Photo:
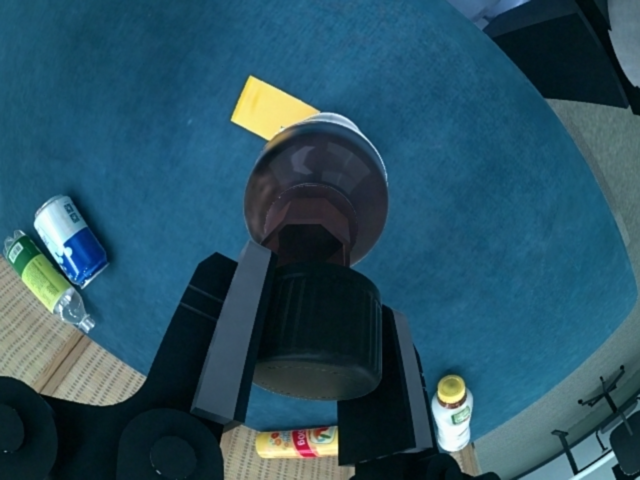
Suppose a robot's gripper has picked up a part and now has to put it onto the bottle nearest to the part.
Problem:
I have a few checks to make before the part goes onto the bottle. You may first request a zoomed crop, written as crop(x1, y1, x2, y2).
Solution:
crop(180, 120, 480, 420)
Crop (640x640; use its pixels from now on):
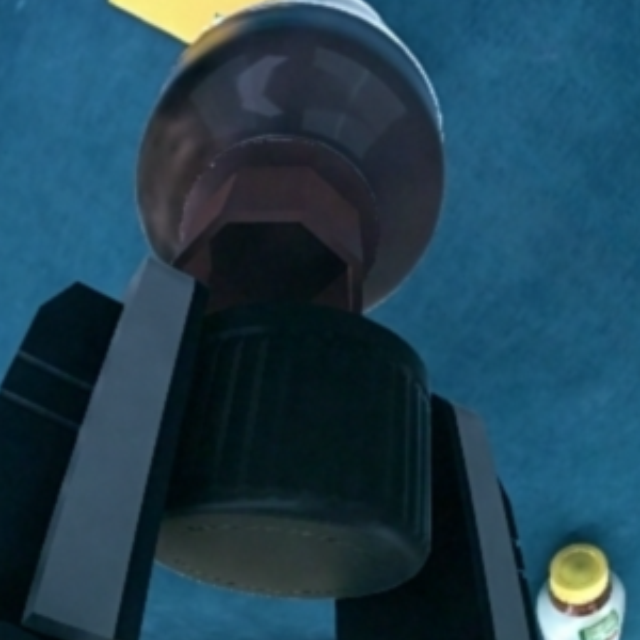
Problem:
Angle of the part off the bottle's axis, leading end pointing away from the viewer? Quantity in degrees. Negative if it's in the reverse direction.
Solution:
-18
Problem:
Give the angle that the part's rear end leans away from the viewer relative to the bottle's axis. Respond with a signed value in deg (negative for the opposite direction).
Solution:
18
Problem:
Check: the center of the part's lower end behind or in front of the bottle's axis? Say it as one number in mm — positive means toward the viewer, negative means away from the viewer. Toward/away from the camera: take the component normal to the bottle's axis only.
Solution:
-4
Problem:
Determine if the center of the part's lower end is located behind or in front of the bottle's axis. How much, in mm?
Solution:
4 mm behind
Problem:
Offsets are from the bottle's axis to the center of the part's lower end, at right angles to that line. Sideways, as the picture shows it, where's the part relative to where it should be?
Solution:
Too far right
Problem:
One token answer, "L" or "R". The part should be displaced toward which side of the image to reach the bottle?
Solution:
L
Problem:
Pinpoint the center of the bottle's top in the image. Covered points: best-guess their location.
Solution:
(267, 299)
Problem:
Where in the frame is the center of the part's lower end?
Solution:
(294, 392)
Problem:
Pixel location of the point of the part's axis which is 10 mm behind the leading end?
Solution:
(284, 474)
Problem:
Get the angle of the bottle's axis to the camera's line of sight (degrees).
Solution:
31
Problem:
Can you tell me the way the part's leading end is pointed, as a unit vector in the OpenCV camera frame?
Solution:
[0.10, -0.70, 0.71]
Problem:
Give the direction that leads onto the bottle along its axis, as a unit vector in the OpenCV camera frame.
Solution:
[0.06, -0.44, 0.89]
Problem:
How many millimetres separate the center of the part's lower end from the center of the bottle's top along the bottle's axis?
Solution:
12 mm
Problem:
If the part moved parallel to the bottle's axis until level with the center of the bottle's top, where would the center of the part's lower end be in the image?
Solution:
(300, 331)
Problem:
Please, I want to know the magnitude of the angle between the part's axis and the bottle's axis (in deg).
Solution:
18
